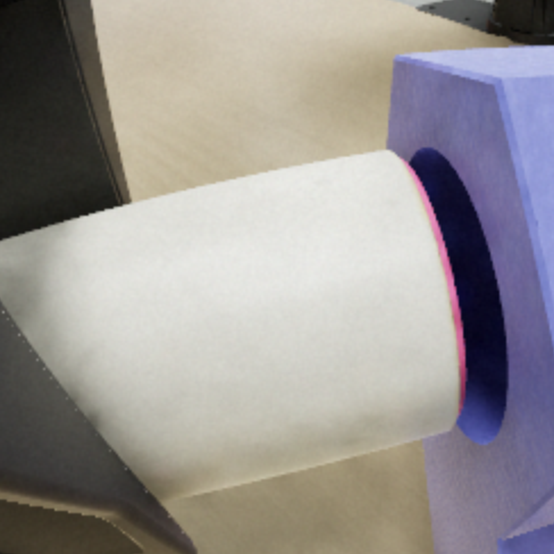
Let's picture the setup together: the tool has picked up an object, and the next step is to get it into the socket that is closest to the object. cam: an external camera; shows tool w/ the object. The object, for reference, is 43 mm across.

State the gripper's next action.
Move the object 1.9 mm toward the bottom of the picture and 3.9 mm nearer to the camera. Then guide it straight in.
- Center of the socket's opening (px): (444, 297)
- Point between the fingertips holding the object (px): (151, 447)
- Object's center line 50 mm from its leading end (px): (97, 365)
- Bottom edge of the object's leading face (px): (449, 426)
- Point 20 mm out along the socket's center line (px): (309, 326)
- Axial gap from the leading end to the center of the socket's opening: 2.6 mm
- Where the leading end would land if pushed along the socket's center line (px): (435, 287)
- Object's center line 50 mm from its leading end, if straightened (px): (94, 360)
